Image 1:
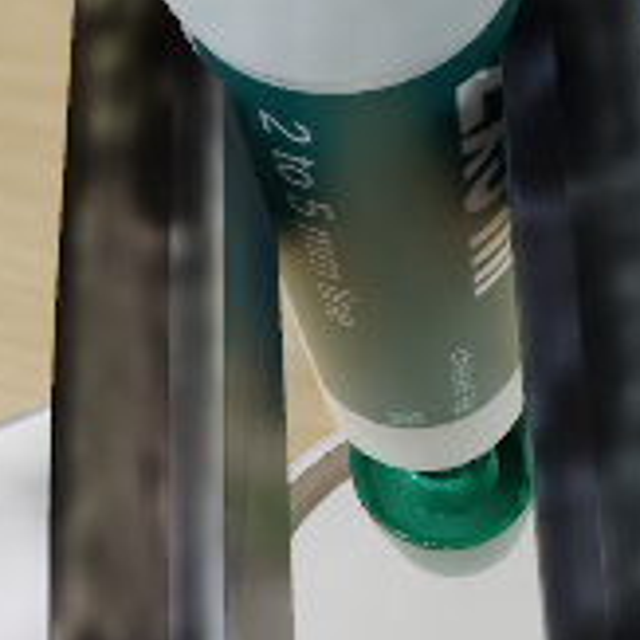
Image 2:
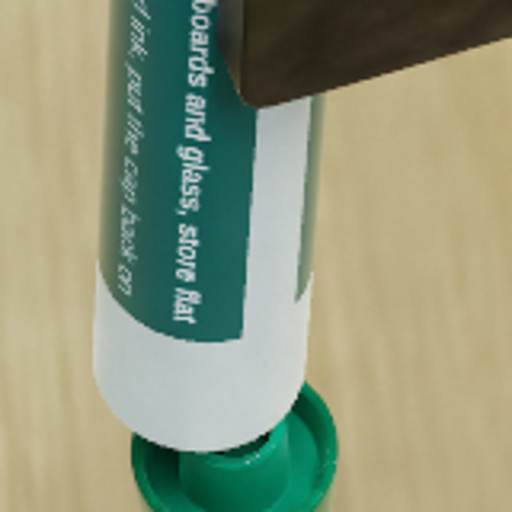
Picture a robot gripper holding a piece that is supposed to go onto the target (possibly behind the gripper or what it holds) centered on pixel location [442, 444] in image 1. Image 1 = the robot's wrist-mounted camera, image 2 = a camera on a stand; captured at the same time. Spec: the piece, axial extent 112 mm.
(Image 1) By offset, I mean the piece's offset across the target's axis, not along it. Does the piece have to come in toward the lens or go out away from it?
in
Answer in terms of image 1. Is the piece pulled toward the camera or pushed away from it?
pushed
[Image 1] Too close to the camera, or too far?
Too far.
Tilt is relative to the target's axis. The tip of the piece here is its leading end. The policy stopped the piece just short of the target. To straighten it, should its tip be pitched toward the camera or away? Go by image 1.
Its tip should be pitched toward the camera.
